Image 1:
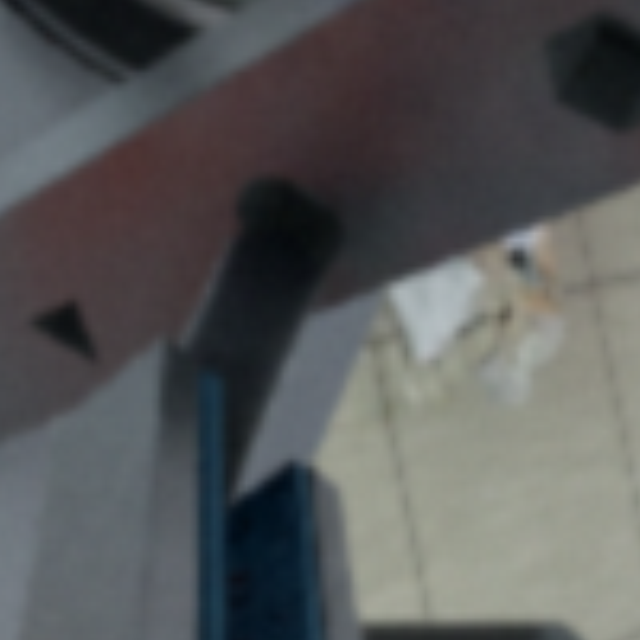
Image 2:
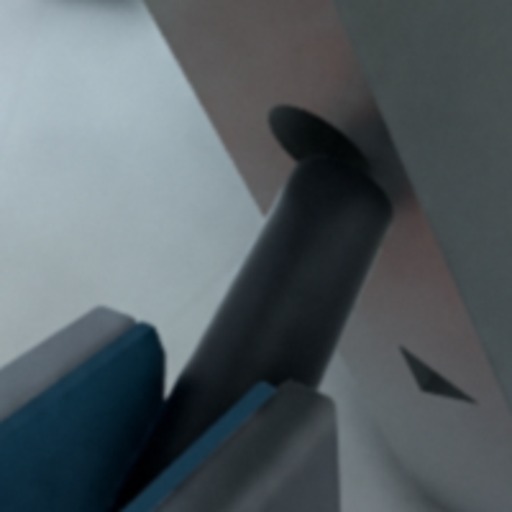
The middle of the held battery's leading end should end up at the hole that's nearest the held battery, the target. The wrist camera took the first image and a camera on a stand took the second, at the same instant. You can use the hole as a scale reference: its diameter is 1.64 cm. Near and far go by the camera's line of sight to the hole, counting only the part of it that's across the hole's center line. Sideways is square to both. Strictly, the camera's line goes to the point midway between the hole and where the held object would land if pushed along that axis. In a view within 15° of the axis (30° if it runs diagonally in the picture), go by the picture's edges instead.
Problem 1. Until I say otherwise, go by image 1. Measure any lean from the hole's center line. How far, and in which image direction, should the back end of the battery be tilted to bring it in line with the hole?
9° to the left
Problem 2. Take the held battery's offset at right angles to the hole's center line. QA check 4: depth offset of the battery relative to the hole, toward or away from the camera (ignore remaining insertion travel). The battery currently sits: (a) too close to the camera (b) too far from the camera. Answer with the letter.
b
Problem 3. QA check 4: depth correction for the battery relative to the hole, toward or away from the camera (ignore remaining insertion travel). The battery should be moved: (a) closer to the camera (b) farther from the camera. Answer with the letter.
a
